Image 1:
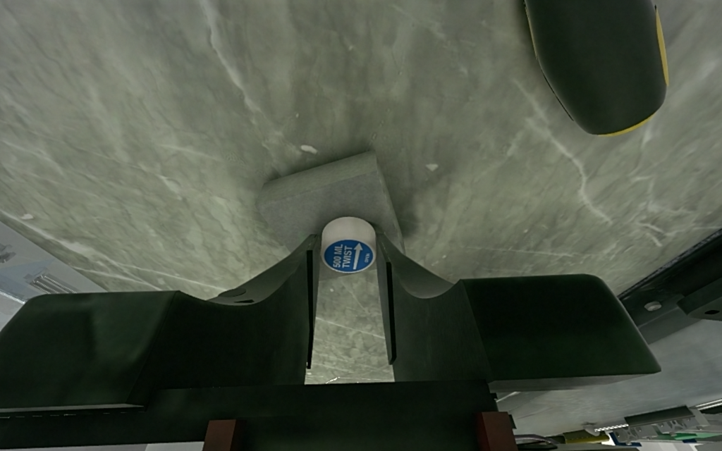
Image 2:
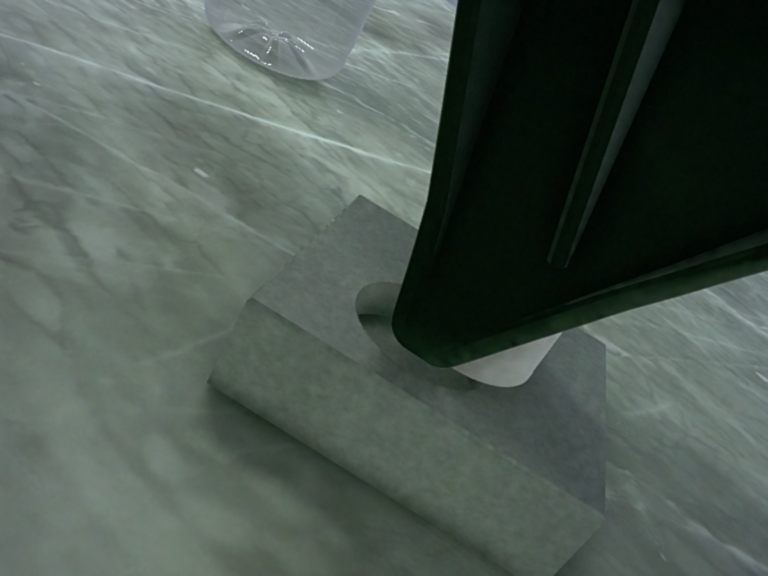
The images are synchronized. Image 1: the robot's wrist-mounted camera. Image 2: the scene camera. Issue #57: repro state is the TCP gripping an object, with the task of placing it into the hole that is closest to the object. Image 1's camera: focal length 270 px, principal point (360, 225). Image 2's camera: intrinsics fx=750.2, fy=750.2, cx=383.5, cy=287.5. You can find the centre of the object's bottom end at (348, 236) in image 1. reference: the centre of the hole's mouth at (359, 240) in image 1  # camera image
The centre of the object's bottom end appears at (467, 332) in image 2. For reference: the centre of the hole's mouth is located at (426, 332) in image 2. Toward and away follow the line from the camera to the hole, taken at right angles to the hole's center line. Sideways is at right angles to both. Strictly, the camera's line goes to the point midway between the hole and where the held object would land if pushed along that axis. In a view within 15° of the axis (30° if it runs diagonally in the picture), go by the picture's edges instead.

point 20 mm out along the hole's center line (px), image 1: (360, 267)
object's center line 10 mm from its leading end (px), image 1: (348, 249)
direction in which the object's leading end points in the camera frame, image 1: [-0.02, -0.68, 0.74]
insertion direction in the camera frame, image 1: [-0.01, -0.68, 0.73]
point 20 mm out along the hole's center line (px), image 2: (478, 253)
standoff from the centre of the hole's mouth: 2.6 mm
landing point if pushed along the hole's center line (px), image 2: (460, 342)
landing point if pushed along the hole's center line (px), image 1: (348, 233)

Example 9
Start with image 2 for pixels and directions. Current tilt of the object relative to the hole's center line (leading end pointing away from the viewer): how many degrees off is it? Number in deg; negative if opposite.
0.7

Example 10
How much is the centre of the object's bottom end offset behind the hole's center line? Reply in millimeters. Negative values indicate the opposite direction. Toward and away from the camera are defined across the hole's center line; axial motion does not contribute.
4.7

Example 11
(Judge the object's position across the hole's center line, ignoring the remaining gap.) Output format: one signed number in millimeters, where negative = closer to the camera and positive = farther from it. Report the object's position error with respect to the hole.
4.7

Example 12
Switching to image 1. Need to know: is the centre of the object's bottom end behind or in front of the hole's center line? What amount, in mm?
in front, 5.4 mm
